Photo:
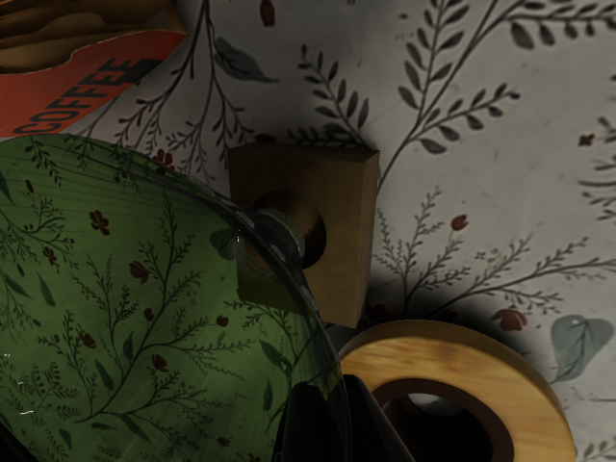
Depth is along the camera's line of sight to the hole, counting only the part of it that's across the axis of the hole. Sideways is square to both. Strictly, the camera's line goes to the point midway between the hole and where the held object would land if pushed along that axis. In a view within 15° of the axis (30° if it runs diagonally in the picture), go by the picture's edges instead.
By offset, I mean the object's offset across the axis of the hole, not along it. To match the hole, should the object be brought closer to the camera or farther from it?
Closer
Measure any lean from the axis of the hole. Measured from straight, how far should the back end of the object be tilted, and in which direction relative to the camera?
6°, away from the camera
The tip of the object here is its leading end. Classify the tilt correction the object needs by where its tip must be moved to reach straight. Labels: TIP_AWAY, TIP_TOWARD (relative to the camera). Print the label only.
TIP_TOWARD
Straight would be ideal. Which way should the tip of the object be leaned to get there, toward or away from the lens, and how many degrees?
Toward the lens, 6°
